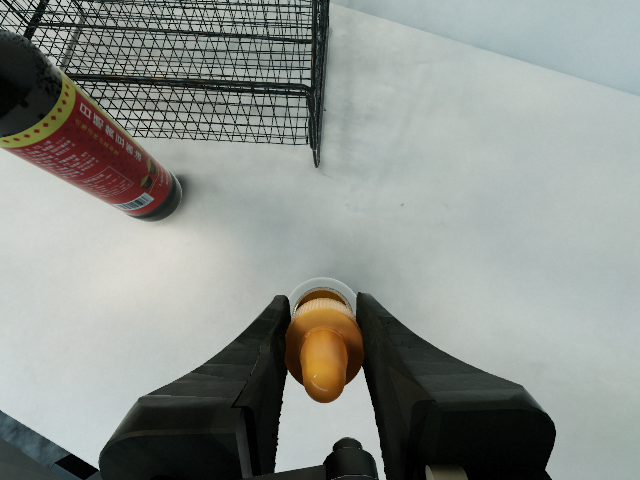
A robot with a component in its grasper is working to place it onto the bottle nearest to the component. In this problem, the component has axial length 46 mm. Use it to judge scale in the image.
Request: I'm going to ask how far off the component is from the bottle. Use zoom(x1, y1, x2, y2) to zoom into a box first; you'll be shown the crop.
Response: zoom(250, 240, 420, 410)
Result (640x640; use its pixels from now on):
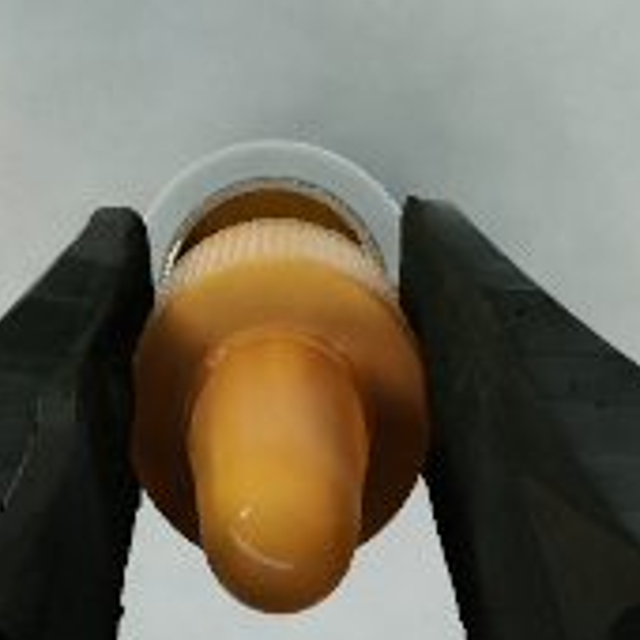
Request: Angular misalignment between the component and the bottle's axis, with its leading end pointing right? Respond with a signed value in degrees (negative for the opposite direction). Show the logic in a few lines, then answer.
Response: Leading end at (277, 354)
30 mm back along its center line: (278, 462)
If it were straight, that would be at (277, 375)
The difference has a component of 1.1 px right
At about 11.72 px/mm, that's 1.1 / 11.72 = 0.1 mm
Its rear end leans asin(0.1 / 30) = 0° that way
So: 0
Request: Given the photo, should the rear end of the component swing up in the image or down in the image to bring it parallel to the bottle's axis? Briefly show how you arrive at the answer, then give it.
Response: Leading end at (277, 354)
30 mm back along its center line: (278, 462)
If it were straight, that would be at (277, 375)
The difference has a component of 88.4 px down in the image
At about 12.58 px/mm, that's 88.4 / 12.58 = 7.0 mm
Its rear end leans asin(7.0 / 30) = 13° that way, so its leading end points up in the image
So: Up
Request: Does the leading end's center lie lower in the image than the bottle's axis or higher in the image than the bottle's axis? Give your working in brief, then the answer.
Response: Leading end at (277, 354), bottle at (272, 293)
Gap along the axis ≈ 6.2 mm
Pushed straight on, it lands at (277, 351)
Its miss has a component of 57.2 px down in the image
Scale that way ≈ 8.68 px/mm
Offset = 57.2 / 8.68 = 6.6 mm
So: Lower
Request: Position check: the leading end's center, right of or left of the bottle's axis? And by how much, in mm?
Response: Right, 0.6 mm
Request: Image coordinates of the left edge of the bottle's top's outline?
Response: (167, 293)
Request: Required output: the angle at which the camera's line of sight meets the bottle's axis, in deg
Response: 0°
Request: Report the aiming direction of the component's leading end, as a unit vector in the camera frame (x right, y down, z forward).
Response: [0.01, 0.04, 1.00]
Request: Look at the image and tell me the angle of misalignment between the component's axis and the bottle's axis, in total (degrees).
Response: 14°
